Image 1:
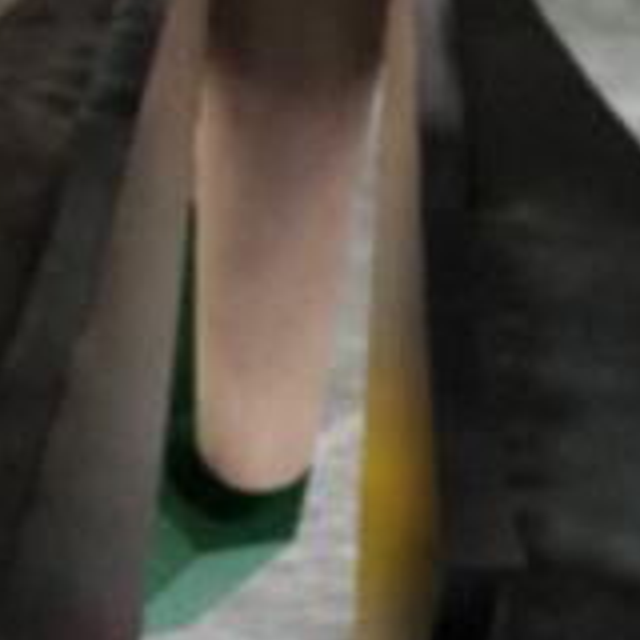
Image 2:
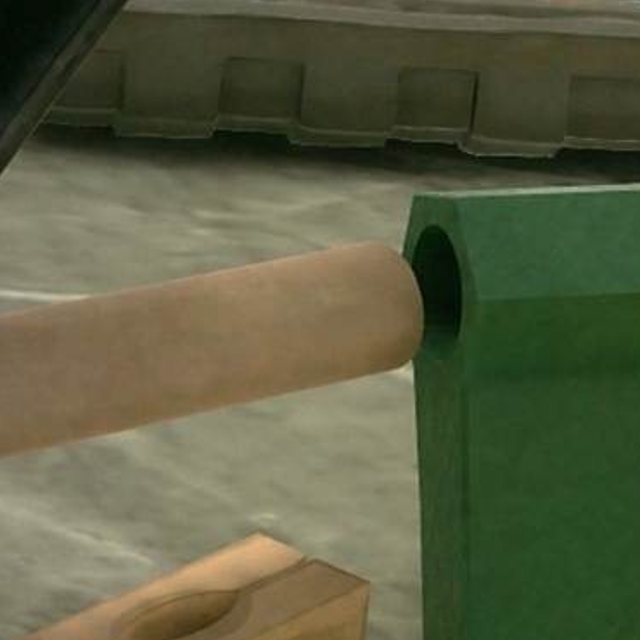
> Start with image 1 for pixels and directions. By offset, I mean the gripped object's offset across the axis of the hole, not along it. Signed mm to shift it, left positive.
2 mm
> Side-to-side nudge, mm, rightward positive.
-2 mm
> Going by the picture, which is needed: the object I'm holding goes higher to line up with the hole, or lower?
lower
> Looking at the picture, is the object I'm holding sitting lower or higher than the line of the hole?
higher
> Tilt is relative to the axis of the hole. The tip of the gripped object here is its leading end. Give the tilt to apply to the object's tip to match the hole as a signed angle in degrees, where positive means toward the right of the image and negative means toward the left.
-18°
